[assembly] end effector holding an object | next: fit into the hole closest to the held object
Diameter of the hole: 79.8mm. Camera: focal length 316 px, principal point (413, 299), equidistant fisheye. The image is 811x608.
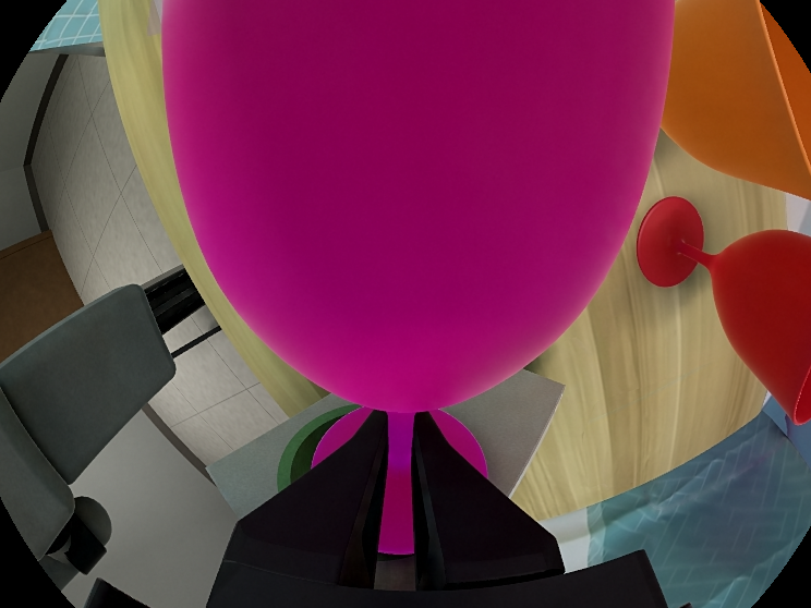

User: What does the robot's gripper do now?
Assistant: Tilt the object's rear end 10° away from the camera, pivoting on its leading end. Shift the object 0.010 m left and 0.007 m away from the camera. Then guide it straight in.
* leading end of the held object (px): (399, 470)
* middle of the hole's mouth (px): (376, 468)
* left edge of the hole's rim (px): (291, 464)
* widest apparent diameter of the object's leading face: 175 px
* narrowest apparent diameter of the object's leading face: 151 px
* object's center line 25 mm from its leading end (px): (400, 443)
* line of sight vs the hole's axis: 35°
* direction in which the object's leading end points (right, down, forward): [-0.04, 0.83, 0.56]
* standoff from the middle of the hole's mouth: 0.008 m
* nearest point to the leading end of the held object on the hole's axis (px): (375, 458)
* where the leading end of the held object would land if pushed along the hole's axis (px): (399, 479)
